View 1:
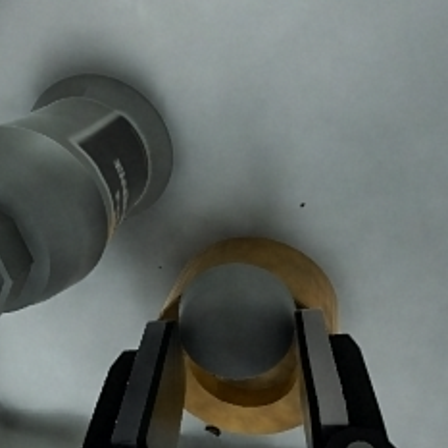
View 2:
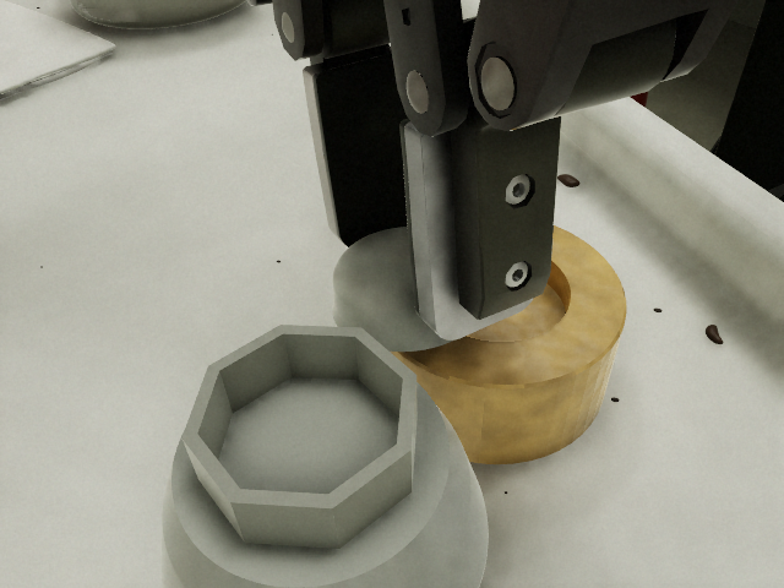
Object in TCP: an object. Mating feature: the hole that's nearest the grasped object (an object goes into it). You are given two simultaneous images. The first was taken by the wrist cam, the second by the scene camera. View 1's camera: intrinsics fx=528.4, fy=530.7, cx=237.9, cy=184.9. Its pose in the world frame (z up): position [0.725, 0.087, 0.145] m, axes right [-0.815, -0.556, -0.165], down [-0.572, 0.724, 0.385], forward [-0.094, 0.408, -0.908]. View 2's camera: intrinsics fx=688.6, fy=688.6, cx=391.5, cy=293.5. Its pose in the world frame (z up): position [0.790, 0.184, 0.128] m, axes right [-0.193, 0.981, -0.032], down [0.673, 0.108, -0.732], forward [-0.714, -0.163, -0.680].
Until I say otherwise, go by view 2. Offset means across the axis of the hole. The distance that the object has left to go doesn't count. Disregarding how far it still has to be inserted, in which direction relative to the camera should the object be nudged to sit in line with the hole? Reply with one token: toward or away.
away
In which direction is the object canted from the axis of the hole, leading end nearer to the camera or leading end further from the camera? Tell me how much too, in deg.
nearer, 7 degrees
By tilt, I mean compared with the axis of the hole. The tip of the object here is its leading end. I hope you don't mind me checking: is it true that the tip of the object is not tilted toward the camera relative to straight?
No
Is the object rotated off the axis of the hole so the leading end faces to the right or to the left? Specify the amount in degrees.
right, 4 degrees
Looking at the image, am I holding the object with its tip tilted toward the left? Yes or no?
No
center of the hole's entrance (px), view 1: [242, 364]
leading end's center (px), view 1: [237, 313]
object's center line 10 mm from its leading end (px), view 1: [235, 339]
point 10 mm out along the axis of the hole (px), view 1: [236, 390]
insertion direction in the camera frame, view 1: [0.17, -0.38, 0.91]
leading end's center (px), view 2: [408, 302]
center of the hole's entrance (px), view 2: [495, 287]
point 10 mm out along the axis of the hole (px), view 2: [498, 250]
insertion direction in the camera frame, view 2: [0.03, 0.73, 0.68]
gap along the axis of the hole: 4.5 mm
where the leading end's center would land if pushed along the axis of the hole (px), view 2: [408, 318]
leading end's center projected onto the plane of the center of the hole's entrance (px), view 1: [240, 303]
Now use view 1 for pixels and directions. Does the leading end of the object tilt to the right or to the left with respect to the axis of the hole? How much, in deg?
left, 8 degrees
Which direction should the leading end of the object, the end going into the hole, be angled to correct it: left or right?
right
